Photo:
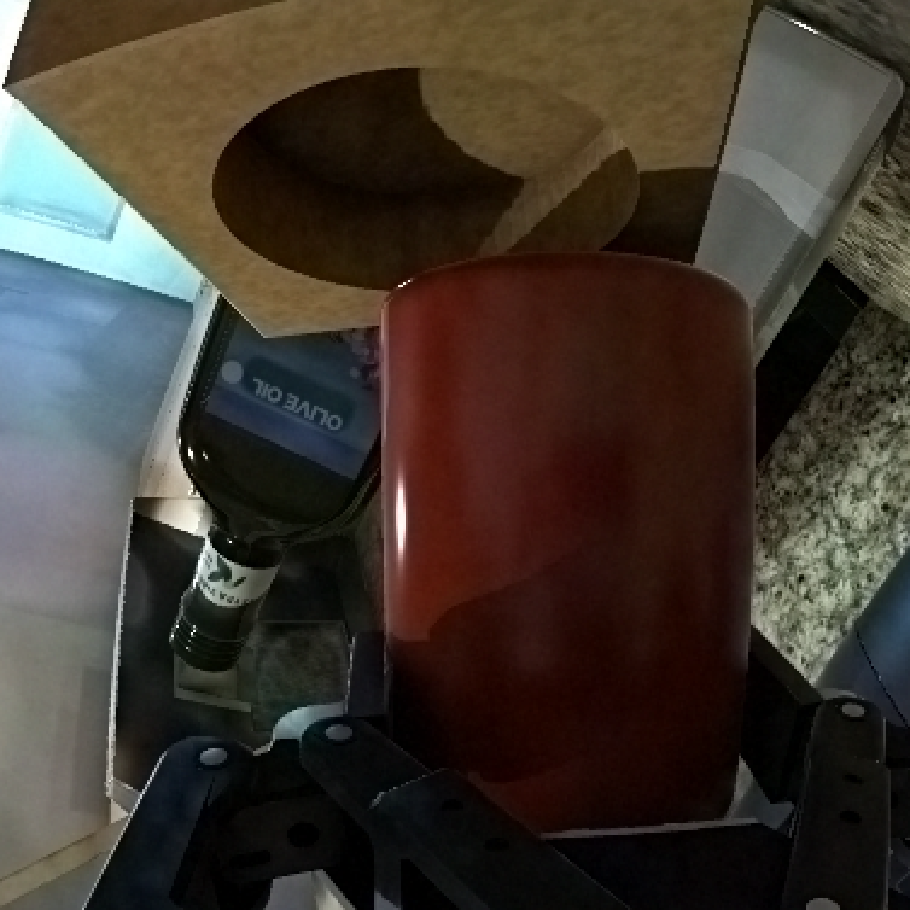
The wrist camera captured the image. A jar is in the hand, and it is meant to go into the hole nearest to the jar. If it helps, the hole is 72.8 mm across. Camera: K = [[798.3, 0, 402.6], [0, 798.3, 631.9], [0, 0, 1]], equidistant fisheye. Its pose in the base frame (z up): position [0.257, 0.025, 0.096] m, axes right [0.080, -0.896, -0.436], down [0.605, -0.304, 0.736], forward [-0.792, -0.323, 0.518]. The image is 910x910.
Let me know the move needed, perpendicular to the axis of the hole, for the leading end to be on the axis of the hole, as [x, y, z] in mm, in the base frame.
[13.3, 31.2, 1.2]
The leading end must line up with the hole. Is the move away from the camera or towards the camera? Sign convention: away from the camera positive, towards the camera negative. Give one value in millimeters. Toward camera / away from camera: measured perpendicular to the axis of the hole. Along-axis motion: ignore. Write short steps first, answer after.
Leading end at [565, 294], hole at [426, 203]
Gap along the axis ≈ 7.5 mm
Pushed straight in, it lands at [562, 261]
Its miss has a component of 61.7 px away from the camera
Scale that way ≈ 2.63 px/mm
Offset = 61.7 / 2.63 = 23.5 mm
=> -23.5
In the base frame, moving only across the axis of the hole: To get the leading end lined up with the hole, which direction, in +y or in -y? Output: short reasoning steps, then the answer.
Move right ≈ -24.5 mm, along [0.18, -0.84, -0.50]
Move away from the camera ≈ -23.5 mm, along [-0.76, -0.45, 0.48]
y: -24.5 × -0.84 + -23.5 × -0.45 = 31.2 mm
=> +y
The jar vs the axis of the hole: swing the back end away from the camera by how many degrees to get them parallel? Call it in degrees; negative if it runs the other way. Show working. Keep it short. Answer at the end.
If it were straight, the jar would be seen about 64° from end-on
It's seen about 77° from end-on
Its back end leans 77 - 64 = 13° away from the camera, so its leading end points towards the camera
=> -13
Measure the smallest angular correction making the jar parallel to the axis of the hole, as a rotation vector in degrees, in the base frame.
[-2, 11, 6]
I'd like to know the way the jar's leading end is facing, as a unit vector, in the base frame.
[-0.44, 0.38, -0.81]
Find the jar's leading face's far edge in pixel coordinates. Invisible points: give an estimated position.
[555, 326]
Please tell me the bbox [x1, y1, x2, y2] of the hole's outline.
[212, 66, 639, 292]
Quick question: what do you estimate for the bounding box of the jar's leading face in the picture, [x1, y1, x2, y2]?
[388, 245, 740, 326]
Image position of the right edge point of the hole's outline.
[637, 200]
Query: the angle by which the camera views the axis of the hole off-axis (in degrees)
58°
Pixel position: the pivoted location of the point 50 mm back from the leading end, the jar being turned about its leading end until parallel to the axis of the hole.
[576, 546]
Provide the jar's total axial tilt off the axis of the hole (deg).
13°
